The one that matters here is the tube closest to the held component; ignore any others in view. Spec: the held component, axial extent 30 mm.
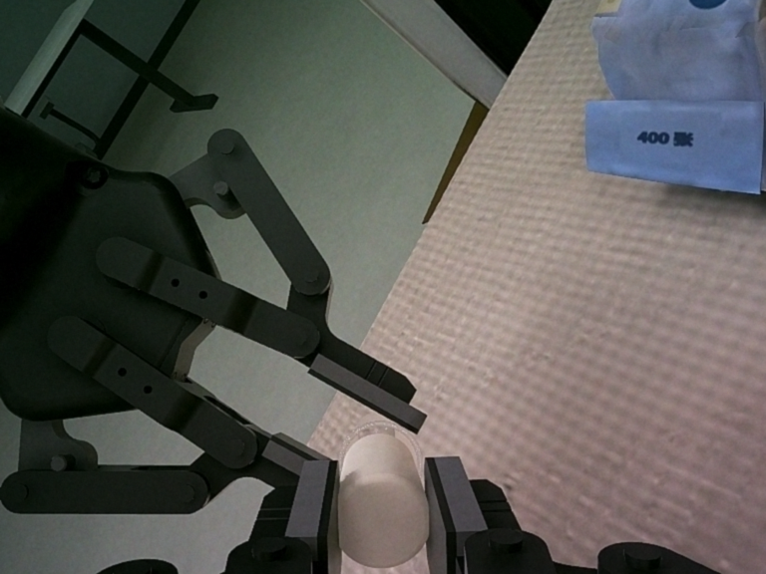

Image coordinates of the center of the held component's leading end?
(378, 466)

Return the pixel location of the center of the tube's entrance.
(380, 464)

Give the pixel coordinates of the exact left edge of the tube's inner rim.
(342, 464)

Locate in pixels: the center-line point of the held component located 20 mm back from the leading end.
(380, 502)

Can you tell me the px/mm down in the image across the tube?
4.3

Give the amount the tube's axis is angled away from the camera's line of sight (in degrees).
4.2

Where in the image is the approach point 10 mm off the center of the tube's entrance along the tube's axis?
(380, 467)

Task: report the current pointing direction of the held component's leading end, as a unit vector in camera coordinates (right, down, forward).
[-0.02, -0.14, 0.99]

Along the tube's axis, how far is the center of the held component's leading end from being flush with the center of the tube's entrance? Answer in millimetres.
Can't tell exactly from nearly end-on: roughly 0 to 10 mm. A look from the side would settle it.

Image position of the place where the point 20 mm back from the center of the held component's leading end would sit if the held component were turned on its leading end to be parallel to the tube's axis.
(379, 474)

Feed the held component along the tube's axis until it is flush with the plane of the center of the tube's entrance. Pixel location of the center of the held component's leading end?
(378, 464)

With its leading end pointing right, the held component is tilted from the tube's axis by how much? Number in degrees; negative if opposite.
-0.8

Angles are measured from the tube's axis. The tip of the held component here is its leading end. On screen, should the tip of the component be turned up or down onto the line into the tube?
down
